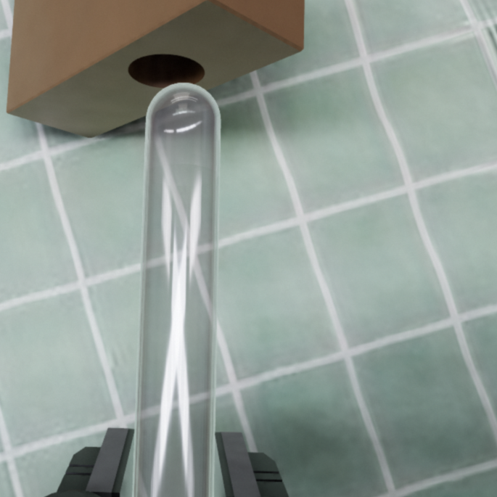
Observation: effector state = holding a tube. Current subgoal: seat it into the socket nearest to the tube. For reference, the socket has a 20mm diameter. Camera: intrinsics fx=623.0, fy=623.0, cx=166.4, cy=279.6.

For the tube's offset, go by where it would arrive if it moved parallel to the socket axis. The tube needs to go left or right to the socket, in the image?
Left
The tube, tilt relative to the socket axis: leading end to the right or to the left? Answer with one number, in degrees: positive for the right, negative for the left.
-1
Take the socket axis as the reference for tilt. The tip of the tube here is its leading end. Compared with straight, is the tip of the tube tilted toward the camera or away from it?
The tip is tilted 2° away from the camera.
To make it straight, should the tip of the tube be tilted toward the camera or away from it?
The tip should be tilted 2° toward the camera.
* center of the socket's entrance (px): [166, 72]
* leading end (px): [184, 86]
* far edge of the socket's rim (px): [166, 88]
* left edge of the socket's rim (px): [128, 70]
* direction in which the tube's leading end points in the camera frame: [0.03, -0.99, 0.14]
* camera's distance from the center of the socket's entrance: 17.2 cm
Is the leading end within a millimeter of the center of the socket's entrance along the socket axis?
no
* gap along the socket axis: 4 mm
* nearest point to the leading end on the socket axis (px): [165, 86]
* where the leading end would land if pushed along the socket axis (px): [184, 72]
